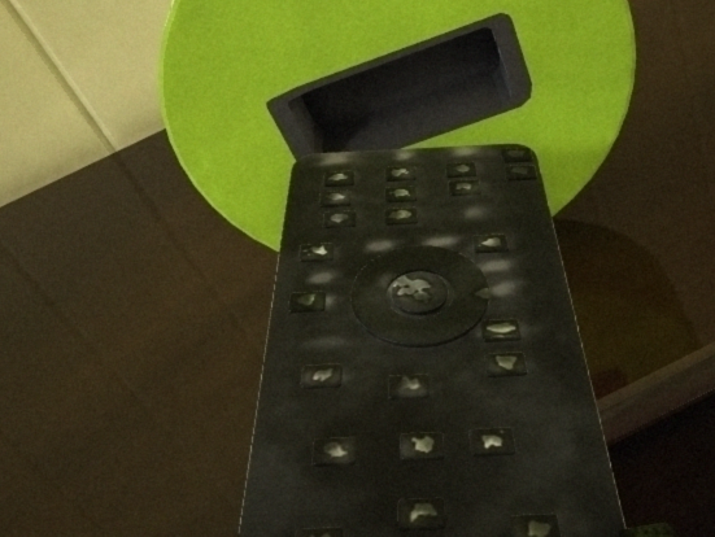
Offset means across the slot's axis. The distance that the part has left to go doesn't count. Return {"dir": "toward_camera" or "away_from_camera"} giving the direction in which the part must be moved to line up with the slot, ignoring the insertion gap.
{"dir": "toward_camera"}
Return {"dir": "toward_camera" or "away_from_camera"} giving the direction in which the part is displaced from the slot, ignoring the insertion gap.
{"dir": "away_from_camera"}
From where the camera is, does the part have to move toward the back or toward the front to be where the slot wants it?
front
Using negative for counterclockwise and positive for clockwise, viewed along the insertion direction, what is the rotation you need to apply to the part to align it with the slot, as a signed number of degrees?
-17°
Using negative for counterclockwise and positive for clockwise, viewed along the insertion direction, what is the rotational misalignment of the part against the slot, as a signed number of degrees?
+17°
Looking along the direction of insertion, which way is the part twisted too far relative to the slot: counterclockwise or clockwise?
clockwise
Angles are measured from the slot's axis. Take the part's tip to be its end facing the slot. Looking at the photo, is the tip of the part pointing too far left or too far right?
It's pointing too far right.
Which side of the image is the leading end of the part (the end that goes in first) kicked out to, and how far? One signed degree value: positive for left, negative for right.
-4°
